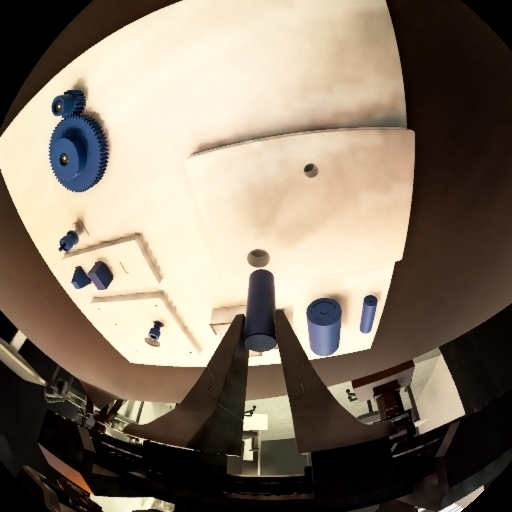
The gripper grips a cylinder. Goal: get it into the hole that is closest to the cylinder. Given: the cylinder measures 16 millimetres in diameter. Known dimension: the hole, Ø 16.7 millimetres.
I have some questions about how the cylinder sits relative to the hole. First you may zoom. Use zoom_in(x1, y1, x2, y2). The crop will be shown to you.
zoom_in(180, 230, 330, 380)
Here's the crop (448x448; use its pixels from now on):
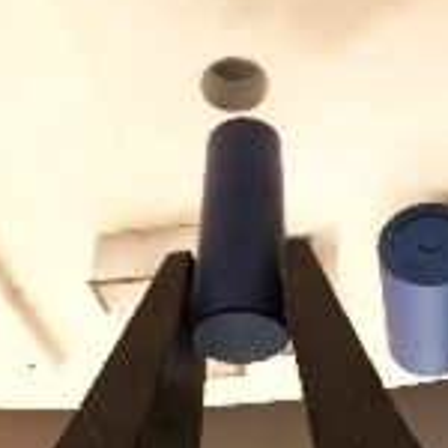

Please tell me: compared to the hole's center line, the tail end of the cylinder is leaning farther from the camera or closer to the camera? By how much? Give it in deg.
2 deg closer

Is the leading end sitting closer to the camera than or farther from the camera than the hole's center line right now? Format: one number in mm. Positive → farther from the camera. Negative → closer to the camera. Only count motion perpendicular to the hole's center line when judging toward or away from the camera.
-3.5

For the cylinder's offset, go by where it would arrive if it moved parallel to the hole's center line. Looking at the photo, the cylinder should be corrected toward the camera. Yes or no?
No

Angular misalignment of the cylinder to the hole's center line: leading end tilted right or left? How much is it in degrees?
0 deg
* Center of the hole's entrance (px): [234, 85]
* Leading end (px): [244, 145]
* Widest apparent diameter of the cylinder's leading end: 76 px
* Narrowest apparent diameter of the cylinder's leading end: 58 px
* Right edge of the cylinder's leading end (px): [282, 146]
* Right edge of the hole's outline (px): [268, 86]
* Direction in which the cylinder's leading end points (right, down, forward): [0.03, -0.55, 0.83]
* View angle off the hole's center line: 36 deg
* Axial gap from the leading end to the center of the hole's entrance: 26.2 mm
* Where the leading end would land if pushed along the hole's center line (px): [244, 74]
